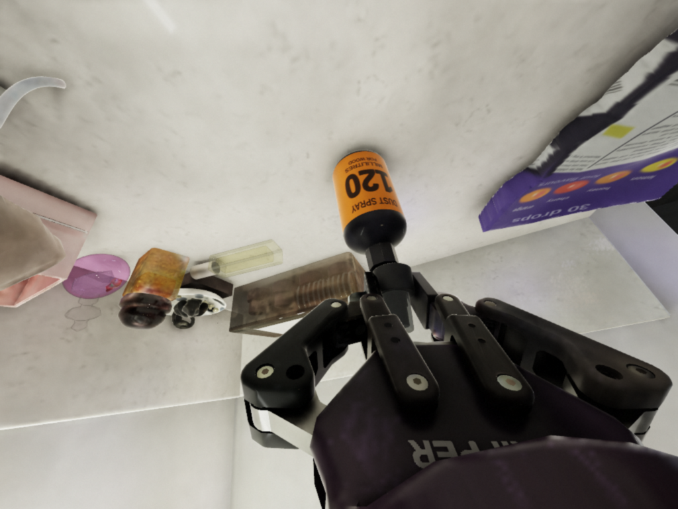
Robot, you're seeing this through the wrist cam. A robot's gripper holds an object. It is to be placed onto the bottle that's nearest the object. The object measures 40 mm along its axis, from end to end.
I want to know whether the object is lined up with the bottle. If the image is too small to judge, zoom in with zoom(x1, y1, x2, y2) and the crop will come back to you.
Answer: zoom(350, 220, 450, 320)
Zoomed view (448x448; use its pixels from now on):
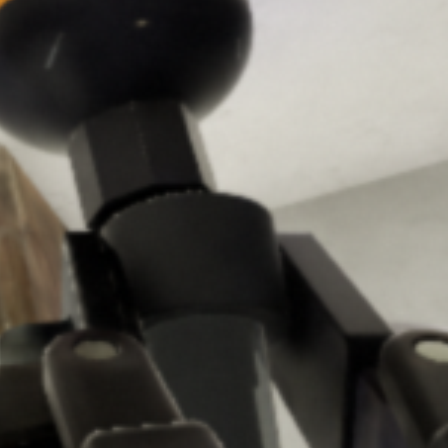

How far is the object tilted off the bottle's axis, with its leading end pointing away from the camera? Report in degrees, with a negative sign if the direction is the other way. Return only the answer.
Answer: 2.9

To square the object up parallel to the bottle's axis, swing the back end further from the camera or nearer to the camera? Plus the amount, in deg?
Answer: further, 2.9°

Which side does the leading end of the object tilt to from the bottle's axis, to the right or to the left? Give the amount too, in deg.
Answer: right, 6.9°

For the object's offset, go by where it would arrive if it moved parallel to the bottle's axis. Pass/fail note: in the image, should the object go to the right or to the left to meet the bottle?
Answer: To the left

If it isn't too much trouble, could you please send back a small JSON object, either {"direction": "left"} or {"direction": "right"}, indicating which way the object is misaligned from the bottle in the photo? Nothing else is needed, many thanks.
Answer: {"direction": "right"}
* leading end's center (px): (184, 229)
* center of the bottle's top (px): (152, 213)
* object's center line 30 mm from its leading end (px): (212, 425)
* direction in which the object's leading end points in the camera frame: [-0.02, -0.87, 0.50]
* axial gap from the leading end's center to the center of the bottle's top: 3.0 mm
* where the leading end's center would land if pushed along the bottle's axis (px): (179, 211)
